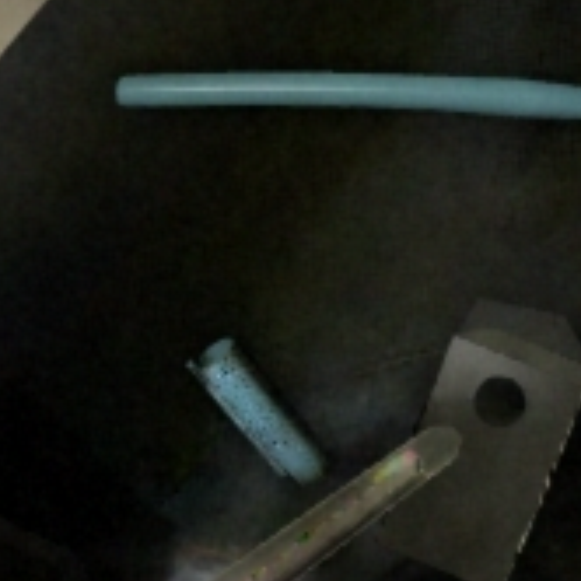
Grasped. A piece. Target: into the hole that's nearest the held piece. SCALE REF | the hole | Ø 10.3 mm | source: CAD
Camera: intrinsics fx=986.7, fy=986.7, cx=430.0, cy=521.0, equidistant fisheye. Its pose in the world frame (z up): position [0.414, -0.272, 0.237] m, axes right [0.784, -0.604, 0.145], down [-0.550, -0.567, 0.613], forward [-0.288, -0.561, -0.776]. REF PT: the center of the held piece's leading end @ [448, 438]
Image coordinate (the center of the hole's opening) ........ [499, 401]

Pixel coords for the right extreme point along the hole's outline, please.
[525, 402]
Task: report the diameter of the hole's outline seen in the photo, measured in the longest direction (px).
53
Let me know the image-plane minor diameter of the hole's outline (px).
51
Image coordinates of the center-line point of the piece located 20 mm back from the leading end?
[381, 487]
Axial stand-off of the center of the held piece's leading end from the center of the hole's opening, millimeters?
Can't tell exactly from nearly end-on: roughly 23 to 44 mm. A look from the side would help.
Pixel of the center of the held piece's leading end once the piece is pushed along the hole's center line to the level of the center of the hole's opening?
[480, 414]
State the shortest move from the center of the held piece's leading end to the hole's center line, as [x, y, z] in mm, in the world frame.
[4.6, -0.1, 0.1]
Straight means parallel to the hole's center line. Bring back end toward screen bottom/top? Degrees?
Toward screen top, 15°
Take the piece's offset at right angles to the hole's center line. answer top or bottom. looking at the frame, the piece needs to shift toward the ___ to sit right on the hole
top
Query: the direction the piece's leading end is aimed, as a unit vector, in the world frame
[0.43, -0.48, -0.76]
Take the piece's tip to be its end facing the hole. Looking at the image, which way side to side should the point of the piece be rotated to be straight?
Left
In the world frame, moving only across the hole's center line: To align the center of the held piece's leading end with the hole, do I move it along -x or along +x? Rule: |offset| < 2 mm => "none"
+x
